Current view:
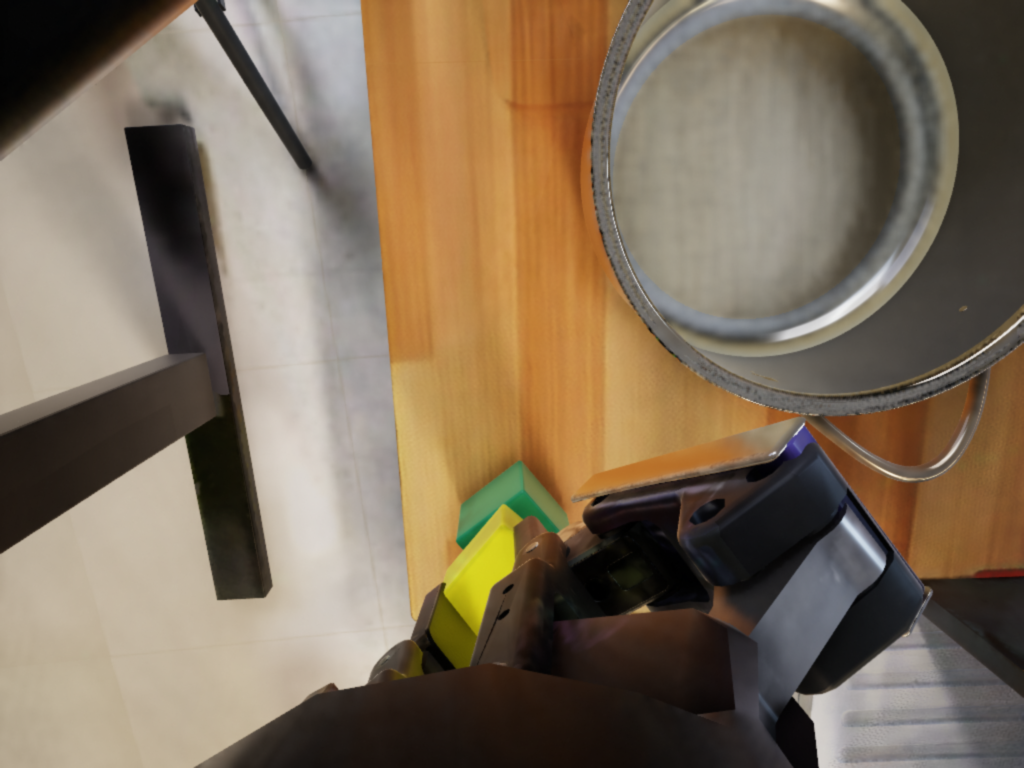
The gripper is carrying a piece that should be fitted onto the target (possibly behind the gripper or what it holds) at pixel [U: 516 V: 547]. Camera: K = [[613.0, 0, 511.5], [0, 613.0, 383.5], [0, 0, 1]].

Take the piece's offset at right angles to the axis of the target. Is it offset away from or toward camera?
Away
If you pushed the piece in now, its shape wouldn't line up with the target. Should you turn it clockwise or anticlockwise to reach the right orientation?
Turn it clockwise.
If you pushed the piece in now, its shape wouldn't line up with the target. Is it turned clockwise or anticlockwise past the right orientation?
It's turned anticlockwise past it.
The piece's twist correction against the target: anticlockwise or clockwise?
The twist correction is clockwise.
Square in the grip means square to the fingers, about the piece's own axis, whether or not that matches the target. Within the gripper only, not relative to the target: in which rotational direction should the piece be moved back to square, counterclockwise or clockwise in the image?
Clockwise
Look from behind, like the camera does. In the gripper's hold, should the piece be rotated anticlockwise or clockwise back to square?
It should be rotated clockwise by 12 degrees.
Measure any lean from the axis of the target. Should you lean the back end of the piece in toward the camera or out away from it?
away
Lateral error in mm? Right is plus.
-2.8 mm
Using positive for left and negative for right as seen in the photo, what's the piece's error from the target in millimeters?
+2.8 mm
